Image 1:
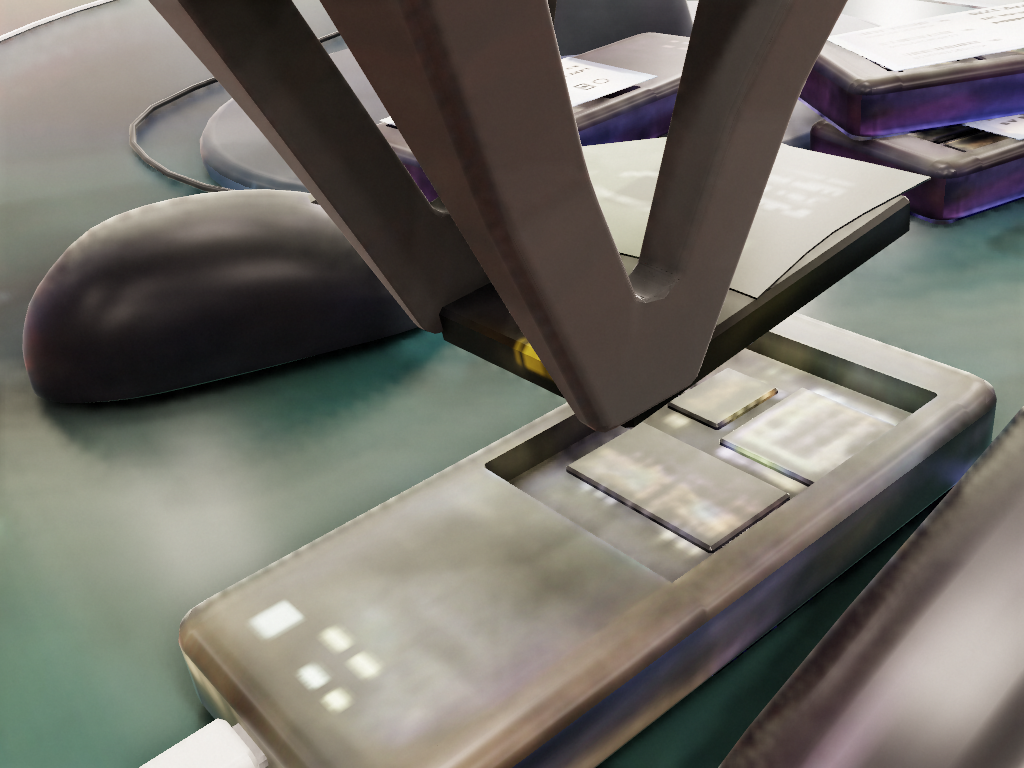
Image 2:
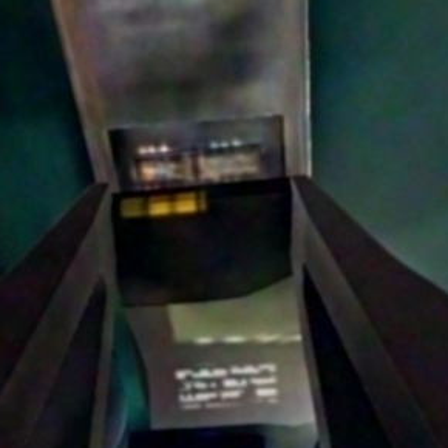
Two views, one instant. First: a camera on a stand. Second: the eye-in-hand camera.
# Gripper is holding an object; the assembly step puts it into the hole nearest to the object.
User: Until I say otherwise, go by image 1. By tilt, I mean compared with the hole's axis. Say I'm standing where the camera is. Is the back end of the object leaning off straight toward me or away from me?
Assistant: Toward

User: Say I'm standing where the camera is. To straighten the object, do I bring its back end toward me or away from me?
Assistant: Away

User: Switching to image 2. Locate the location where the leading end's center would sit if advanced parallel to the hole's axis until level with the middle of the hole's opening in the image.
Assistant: (210, 202)

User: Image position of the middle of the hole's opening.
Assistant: (207, 218)

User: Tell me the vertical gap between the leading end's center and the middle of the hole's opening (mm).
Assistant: 23.9 mm

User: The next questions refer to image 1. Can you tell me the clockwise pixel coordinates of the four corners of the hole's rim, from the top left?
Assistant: (479, 466), (741, 320), (941, 394), (672, 584)

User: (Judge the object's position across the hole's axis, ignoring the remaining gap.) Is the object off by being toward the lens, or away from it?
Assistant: Toward the lens, 2.8 mm.

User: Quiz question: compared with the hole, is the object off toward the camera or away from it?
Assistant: Toward it

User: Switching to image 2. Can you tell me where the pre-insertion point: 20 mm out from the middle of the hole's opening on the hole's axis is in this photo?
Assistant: (209, 292)

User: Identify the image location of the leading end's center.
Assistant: (213, 292)

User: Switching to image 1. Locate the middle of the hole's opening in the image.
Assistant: (712, 429)

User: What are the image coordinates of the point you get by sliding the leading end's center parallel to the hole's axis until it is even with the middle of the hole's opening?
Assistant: (683, 441)

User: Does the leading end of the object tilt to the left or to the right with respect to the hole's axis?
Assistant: right

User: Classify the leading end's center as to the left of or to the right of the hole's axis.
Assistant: left

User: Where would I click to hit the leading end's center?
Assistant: (678, 287)

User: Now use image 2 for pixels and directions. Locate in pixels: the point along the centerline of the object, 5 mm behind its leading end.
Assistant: (214, 313)

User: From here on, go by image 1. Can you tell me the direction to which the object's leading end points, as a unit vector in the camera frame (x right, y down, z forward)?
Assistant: [0.18, 0.82, 0.54]

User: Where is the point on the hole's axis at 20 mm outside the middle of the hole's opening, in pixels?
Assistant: (710, 303)

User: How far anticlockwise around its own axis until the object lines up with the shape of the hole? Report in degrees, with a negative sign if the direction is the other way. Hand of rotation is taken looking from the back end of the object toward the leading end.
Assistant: -1

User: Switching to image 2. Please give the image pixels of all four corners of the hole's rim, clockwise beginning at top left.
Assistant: (104, 128), (284, 113), (292, 293), (144, 303)

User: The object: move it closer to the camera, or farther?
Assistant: Farther

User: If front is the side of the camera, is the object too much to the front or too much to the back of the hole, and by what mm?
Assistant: Too much to the front, 4.9 mm.

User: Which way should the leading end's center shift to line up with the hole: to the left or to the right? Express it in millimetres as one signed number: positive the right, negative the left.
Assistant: -0.7

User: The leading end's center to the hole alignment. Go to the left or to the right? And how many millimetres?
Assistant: left, 0.7 mm
